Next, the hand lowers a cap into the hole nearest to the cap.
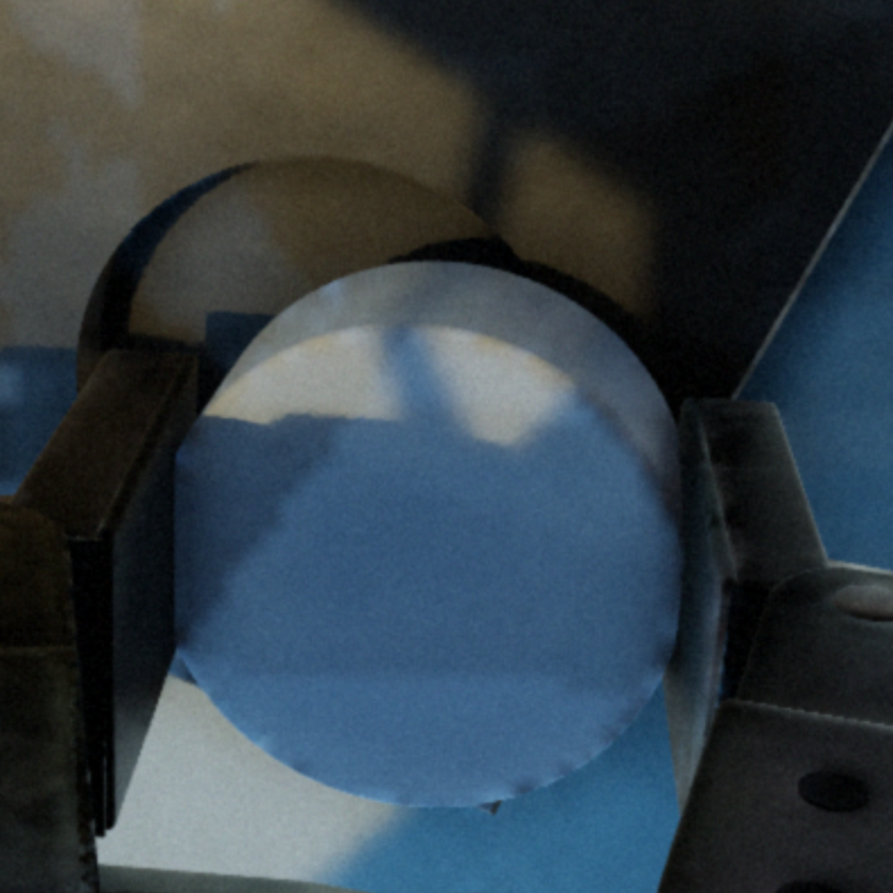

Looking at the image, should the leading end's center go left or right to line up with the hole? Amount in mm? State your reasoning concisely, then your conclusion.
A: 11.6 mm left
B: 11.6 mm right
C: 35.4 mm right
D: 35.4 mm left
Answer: Leading end at [443, 497], hole at [321, 396]
Gap along the axis ≈ 6.8 mm
Pushed straight in, it lands at [449, 462]
Its miss has a component of 140.2 px right
Scale that way ≈ 12.09 px/mm
Offset = 140.2 / 12.09 = 11.6 mm
=> A
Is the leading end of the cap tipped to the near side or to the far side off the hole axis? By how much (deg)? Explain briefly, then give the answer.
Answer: If it were straight, the cap would be seen about 26° from end-on
It's seen about 24° from end-on
Its rear end leans 26 - 24 = 2° to the near side, so its leading end points to the far side
=> 2° to the far side
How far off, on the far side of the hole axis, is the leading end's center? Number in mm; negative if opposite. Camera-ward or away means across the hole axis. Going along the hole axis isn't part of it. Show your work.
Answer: Leading end at [443, 497], hole at [321, 396]
Gap along the axis ≈ 6.8 mm
Pushed straight in, it lands at [449, 462]
Its miss has a component of 32.9 px to the far side
Scale that way ≈ 11.02 px/mm
Offset = 32.9 / 11.02 = 3.0 mm
=> 3.0
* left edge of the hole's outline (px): [78, 336]
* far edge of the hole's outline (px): [273, 606]
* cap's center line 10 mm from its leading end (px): [426, 548]
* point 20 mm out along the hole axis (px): [287, 500]
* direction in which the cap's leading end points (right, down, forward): [0.10, -0.39, 0.91]
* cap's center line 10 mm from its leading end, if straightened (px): [434, 553]
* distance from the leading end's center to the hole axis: 12.0 mm
